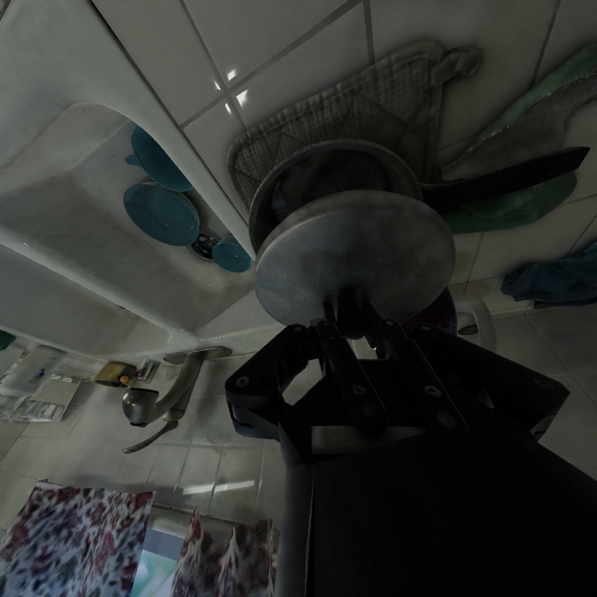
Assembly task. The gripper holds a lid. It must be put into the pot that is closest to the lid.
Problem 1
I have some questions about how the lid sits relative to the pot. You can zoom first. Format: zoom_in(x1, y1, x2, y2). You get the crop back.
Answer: zoom_in(200, 70, 540, 410)
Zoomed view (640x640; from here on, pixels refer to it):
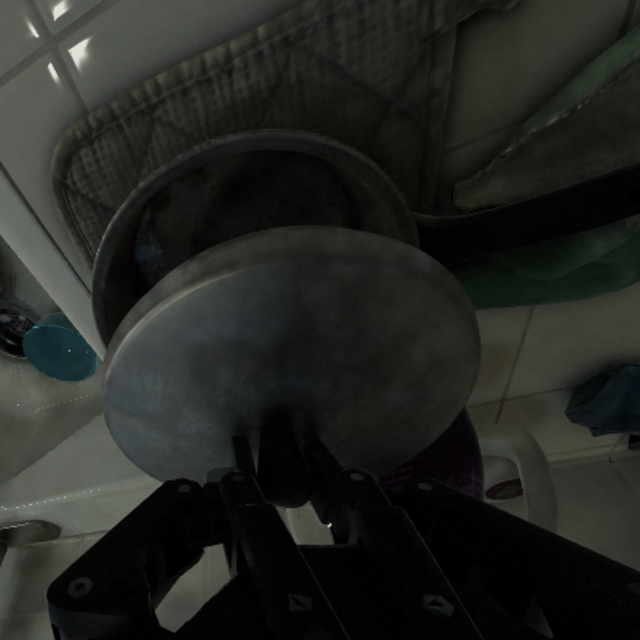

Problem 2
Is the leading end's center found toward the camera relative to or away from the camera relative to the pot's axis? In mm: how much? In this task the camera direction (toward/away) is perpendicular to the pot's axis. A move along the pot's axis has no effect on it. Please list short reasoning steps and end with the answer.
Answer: Leading end at x=270, y=386, pot at x=249, y=322
Gap along the axis ≈ 40.1 mm
Pushed straight in, it lands at x=263, y=334
Its miss has a component of 14.7 px away from the camera
Scale that way ≈ 1.52 px/mm
Offset = 14.7 / 1.52 = 9.7 mm
Answer: 9.7 mm away

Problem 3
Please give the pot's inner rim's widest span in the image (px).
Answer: 313

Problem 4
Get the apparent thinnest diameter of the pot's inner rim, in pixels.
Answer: 260

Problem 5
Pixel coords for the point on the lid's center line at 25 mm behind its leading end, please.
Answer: x=277, y=427

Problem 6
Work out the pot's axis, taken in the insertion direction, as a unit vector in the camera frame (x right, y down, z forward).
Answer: [0.04, -0.79, 0.62]

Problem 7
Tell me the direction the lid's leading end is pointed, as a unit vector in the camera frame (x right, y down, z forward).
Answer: [0.02, -0.79, 0.61]
